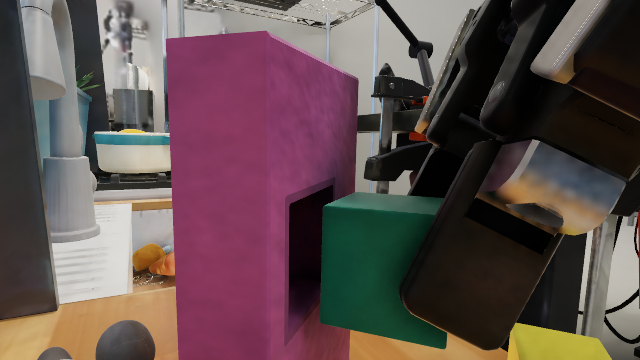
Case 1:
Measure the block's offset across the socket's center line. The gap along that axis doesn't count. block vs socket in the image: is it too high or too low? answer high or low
high

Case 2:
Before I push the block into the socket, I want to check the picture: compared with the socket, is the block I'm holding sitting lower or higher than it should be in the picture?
higher

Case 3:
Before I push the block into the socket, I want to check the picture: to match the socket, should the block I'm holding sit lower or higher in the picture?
lower

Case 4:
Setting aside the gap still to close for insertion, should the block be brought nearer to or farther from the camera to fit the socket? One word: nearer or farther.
nearer

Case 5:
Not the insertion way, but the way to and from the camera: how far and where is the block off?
7.2 mm too far from the camera
